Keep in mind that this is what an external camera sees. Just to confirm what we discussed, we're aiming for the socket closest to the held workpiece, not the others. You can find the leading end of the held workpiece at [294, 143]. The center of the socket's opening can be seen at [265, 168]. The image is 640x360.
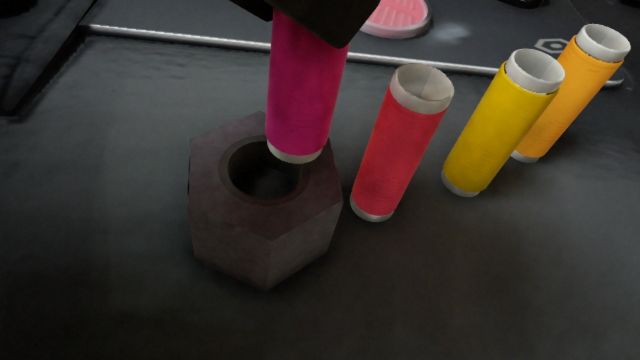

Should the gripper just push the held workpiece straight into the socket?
No. Shift the held workpiece 8 mm left and 10 mm to the near side. Then push it straight in.

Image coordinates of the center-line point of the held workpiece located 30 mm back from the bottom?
[307, 61]

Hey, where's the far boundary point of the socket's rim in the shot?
[269, 141]

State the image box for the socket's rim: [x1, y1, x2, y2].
[227, 141, 302, 198]

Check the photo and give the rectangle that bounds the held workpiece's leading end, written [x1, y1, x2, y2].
[266, 123, 322, 164]

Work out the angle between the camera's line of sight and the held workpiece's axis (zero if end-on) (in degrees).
43°

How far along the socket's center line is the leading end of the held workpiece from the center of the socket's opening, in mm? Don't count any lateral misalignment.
1 mm

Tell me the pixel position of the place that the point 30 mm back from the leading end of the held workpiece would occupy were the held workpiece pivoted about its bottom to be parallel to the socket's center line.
[308, 61]

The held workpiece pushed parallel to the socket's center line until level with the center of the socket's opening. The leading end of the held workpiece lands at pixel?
[294, 145]
